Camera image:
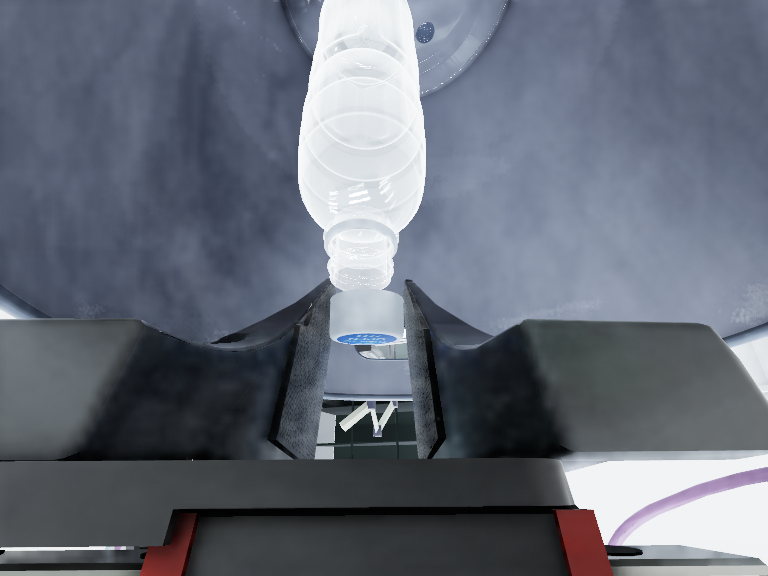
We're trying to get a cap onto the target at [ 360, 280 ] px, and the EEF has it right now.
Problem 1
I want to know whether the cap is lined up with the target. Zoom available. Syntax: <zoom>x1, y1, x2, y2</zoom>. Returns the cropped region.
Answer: <zoom>300, 240, 430, 370</zoom>
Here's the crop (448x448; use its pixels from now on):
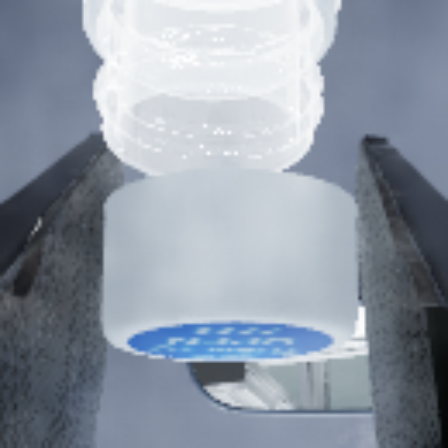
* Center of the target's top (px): (208, 139)
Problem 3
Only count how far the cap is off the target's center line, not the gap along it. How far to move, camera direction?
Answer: 9.1 mm toward the camera.
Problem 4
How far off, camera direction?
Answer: 9.1 mm too far from the camera.
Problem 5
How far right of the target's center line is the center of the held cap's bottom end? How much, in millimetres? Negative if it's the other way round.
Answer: 2.8
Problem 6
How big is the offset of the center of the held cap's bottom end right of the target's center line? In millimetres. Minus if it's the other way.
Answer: 2.8
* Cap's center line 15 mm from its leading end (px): (230, 330)
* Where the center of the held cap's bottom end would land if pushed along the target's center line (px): (231, 175)
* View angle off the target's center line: 60.3°
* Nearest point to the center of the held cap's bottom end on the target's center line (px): (207, 175)
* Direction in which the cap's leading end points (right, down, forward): [-0.02, -0.94, 0.34]
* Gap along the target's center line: 4.9 mm
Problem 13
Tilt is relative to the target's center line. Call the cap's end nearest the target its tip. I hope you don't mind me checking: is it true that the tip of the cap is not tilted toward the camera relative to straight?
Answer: No
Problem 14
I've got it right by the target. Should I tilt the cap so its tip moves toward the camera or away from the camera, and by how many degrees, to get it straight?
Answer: Tip away from the camera, 8.4°
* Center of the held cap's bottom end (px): (231, 210)
